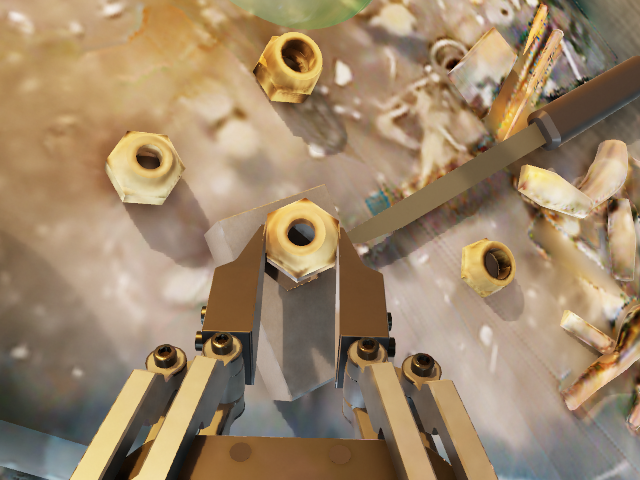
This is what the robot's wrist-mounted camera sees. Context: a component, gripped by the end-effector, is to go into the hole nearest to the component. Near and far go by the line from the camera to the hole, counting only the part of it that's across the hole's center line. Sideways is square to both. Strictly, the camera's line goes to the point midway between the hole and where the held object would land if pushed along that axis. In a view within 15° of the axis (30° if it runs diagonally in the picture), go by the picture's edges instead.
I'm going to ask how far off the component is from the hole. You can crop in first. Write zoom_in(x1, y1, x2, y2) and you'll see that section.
zoom_in(200, 160, 340, 300)
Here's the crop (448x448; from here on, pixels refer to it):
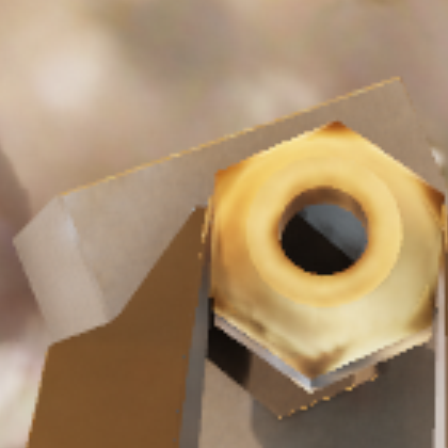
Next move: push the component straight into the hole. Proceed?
No. Tilt the component's rear end 10 deg toward the bottom of the picture and 18 deg to the far side, pivoting on its leading end. Then push it straight in.
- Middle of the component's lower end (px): (323, 267)
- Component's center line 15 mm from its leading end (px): (324, 238)
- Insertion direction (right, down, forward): [-0.39, 0.21, 0.90]
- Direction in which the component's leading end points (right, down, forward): [-0.03, 0.21, 0.98]
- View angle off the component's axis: 12 deg
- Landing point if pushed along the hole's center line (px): (289, 287)
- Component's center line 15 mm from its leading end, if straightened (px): (376, 237)
